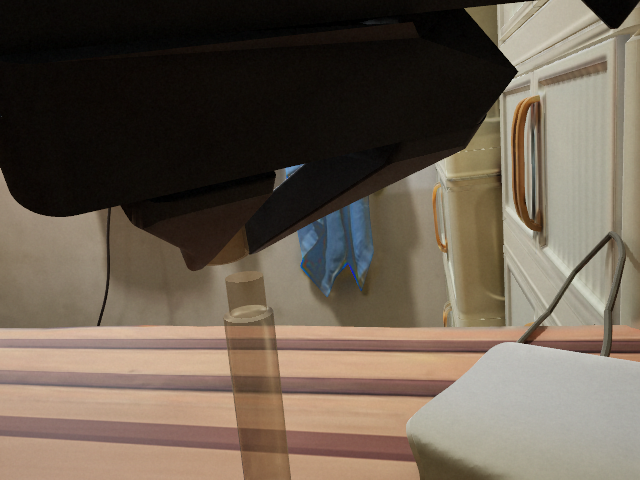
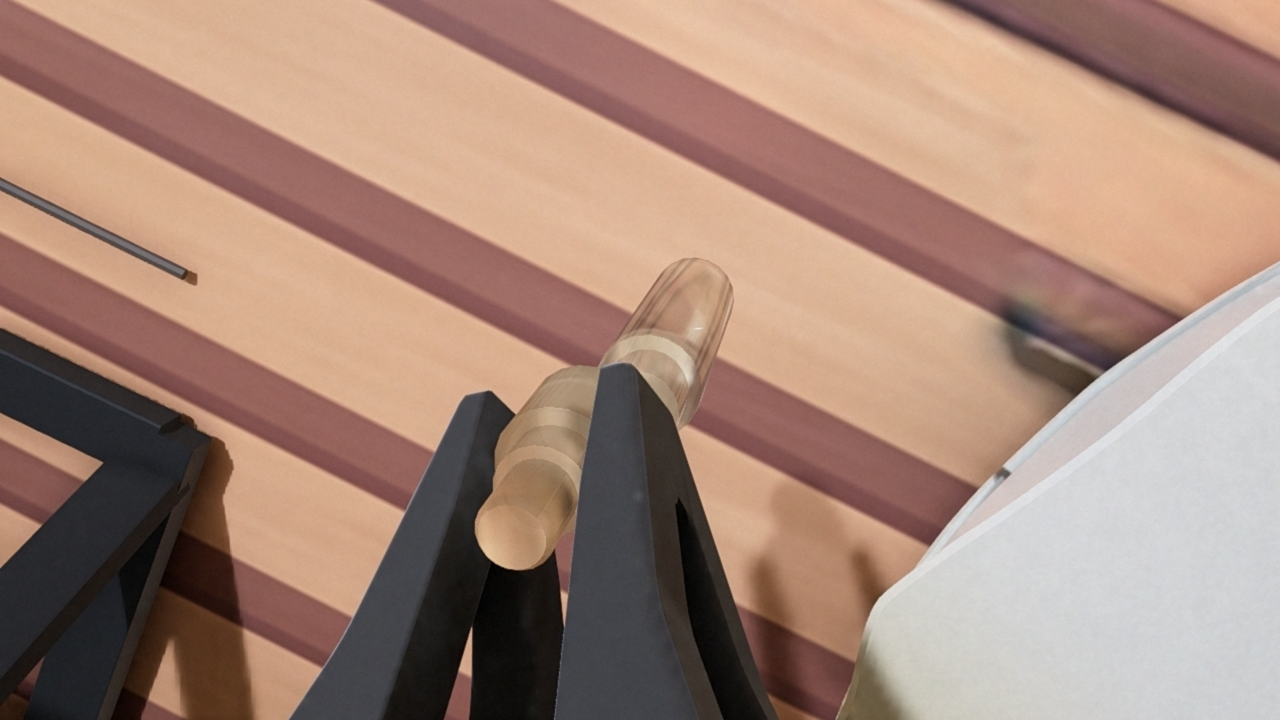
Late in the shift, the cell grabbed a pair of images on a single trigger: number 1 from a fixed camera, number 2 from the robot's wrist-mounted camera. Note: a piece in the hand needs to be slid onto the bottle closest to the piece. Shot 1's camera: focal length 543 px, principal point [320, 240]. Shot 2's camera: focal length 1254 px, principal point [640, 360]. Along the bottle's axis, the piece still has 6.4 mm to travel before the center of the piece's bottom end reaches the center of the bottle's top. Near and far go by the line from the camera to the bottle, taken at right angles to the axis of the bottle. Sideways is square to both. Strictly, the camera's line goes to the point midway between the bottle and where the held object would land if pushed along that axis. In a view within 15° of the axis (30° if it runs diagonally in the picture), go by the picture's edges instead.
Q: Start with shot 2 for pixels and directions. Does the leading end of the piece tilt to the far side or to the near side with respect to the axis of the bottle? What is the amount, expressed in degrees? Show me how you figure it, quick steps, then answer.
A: If it were straight, the piece would be seen about 21° from end-on
It's seen about 27° from end-on
Its rear end leans 27 - 21 = 6° to the far side, so its leading end points to the near side
Answer: Near side, 6°
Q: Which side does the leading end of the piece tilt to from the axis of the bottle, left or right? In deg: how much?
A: Right, 1°
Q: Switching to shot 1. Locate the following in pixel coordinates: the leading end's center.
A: [224, 256]
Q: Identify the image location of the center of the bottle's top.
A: [244, 276]
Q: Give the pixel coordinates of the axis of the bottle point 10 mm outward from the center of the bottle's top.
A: [239, 241]
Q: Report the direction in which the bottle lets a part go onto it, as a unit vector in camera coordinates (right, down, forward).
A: [0.09, 0.97, 0.22]
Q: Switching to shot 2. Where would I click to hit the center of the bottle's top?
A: [635, 412]
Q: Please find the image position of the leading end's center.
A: [587, 421]
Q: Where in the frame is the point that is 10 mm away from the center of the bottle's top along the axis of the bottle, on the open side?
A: [621, 438]
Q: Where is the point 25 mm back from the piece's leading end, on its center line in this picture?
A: [523, 518]
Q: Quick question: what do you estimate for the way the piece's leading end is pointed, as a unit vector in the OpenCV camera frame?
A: [0.21, -0.33, 0.92]
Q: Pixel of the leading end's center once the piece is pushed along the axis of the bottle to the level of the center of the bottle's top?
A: [597, 406]
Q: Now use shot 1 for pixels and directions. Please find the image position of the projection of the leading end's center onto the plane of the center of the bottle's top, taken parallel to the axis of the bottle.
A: [226, 278]
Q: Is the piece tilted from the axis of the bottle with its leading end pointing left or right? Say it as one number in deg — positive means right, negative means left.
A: 3
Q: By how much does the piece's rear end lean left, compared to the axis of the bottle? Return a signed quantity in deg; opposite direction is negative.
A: 3
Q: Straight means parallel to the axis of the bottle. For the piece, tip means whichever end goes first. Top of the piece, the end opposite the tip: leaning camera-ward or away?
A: Camera-ward
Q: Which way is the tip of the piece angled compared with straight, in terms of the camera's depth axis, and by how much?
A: Away from the camera, 5°
